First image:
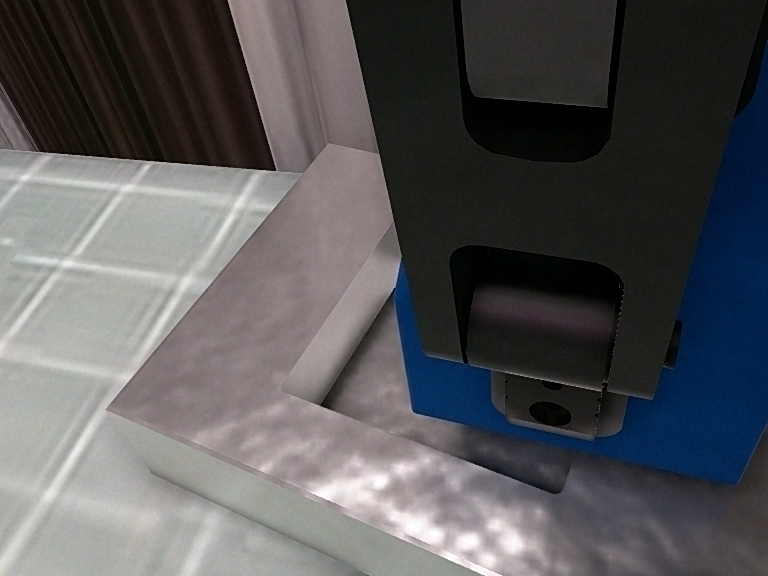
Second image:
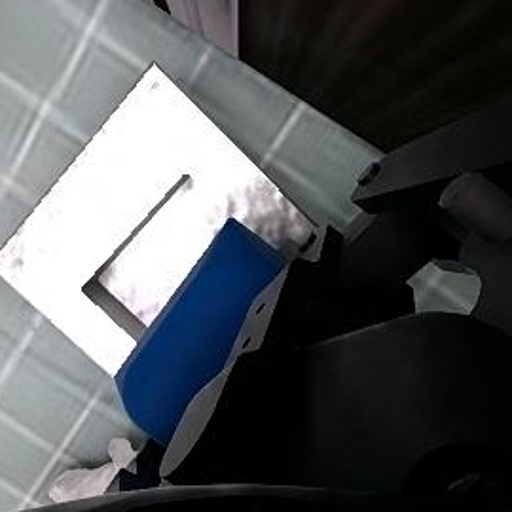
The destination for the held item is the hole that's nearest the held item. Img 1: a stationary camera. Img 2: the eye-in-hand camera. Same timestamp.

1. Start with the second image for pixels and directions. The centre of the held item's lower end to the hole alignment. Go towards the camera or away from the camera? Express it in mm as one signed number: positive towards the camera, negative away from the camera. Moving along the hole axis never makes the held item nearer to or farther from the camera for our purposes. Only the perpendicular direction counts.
10.2
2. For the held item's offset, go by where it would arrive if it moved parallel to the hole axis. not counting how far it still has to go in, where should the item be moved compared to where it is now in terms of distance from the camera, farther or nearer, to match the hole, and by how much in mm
nearer, 10.2 mm
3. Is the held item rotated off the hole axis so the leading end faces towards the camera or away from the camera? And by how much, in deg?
0°
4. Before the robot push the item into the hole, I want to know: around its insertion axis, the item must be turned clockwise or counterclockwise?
Clockwise
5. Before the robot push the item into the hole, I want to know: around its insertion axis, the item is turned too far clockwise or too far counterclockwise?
Too far counterclockwise
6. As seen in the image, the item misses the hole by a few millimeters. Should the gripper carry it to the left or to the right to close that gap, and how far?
To the left, 25.4 mm
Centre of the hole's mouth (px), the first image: (467,326)
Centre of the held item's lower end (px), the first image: (588,324)
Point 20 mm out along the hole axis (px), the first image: (464,267)
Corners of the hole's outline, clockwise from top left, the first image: (402,207), (643,266), (560,496), (278,390)
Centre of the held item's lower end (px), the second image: (246,328)
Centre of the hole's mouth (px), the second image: (189,289)
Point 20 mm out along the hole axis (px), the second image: (183,301)
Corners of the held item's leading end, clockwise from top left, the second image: (230,215), (362,313), (260,429), (137,341)
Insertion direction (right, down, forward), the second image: [0.09, -0.21, 0.97]
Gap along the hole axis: 5.5 mm
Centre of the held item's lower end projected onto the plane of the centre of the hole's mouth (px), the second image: (246,324)
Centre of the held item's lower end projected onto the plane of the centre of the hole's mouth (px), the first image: (586,340)
